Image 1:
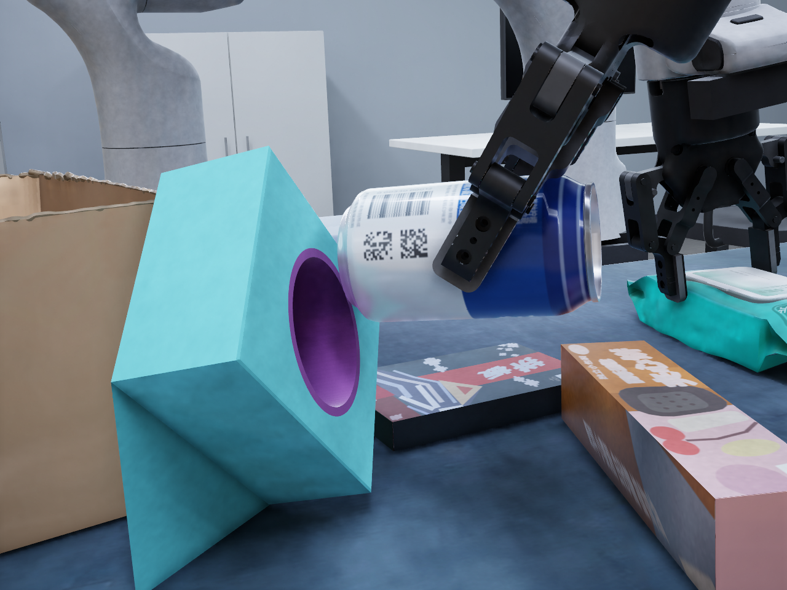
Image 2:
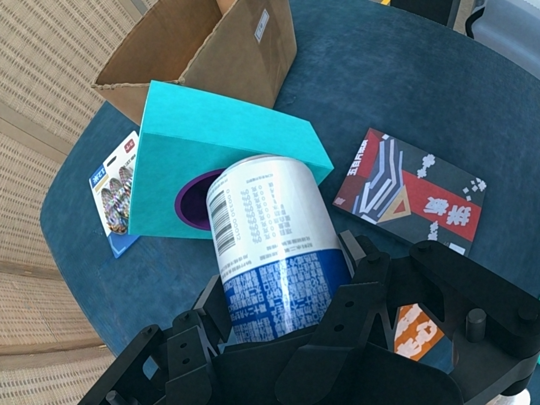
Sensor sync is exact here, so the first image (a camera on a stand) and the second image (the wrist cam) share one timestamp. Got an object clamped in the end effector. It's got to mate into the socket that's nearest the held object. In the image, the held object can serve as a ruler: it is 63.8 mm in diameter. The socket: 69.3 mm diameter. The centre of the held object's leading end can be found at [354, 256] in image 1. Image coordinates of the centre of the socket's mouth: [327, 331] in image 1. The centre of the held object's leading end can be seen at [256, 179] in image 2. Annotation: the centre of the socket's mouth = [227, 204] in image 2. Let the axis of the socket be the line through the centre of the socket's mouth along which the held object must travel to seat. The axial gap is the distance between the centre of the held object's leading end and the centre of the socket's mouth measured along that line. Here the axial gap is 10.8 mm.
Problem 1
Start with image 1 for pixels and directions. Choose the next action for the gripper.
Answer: Tilt the object's rear end 8° up in the image, pivoting on its leading end. Move the object 31.9 mm down in the image and 25.9 mm towards the camera. Then push it straight in.
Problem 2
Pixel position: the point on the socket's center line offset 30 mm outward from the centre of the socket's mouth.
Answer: [388, 320]
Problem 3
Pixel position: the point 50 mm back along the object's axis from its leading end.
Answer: [456, 250]
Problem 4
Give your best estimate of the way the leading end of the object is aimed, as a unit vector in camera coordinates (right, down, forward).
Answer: [-0.95, 0.04, 0.30]
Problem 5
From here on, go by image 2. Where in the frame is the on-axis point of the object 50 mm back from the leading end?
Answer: [279, 258]
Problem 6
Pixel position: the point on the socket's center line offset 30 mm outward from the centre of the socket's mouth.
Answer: [234, 240]
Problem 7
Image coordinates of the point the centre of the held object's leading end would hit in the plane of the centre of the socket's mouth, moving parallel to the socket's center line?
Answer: [253, 166]
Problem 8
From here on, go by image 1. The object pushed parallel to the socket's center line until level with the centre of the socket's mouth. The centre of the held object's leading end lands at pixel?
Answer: [334, 260]
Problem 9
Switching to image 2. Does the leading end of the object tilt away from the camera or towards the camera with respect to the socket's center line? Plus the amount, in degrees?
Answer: towards, 8°
